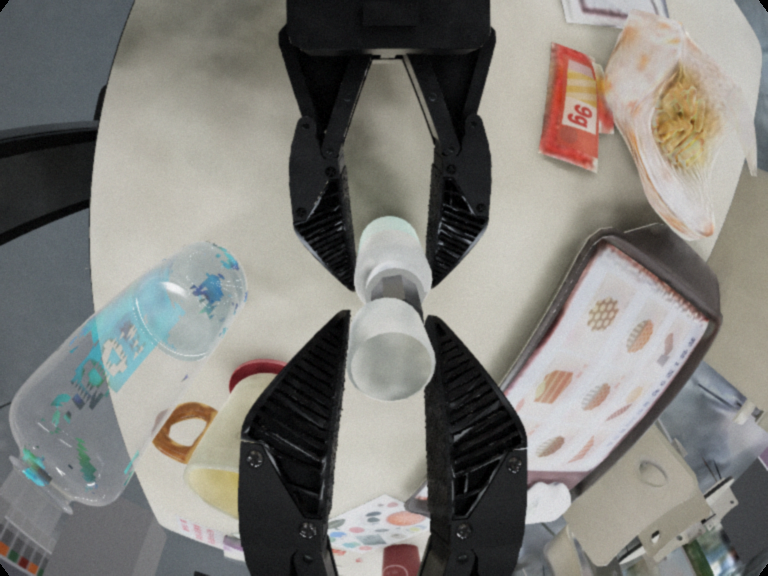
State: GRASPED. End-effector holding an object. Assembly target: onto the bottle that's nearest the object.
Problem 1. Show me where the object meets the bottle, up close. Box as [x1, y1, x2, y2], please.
[320, 270, 470, 420]
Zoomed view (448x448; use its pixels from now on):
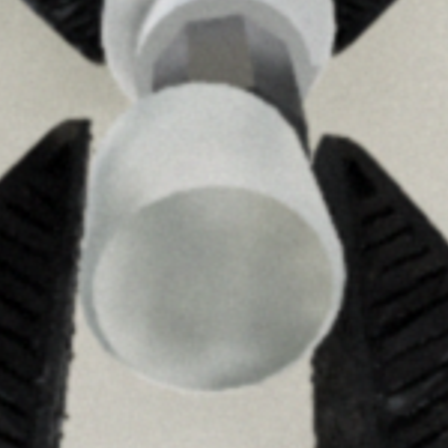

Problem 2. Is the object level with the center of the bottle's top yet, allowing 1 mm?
No

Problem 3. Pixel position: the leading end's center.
(200, 185)

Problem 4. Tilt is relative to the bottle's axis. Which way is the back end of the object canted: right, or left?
It's canted right.

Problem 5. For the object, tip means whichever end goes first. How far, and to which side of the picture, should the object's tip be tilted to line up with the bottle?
2° to the right

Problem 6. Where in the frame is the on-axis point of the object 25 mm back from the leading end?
(212, 287)

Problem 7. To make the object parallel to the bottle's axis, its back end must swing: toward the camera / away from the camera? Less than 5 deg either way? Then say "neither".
Away

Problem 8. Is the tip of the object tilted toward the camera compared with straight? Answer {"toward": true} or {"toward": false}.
{"toward": false}

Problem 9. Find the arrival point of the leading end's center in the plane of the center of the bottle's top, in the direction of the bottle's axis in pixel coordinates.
(198, 159)

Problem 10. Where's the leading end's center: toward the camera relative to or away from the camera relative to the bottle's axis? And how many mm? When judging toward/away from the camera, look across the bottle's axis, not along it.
Toward, 0.5 mm

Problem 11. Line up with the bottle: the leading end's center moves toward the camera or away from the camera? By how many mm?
Away, 0.5 mm

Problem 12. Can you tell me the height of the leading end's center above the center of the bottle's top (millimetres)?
6.2 mm

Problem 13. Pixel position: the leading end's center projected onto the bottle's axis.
(235, 186)

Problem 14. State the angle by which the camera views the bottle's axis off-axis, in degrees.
31 deg

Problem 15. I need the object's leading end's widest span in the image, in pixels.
218 px

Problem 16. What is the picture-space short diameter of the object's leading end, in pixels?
196 px

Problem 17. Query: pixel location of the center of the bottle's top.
(232, 160)

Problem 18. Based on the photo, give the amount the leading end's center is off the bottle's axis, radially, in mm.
4.4 mm
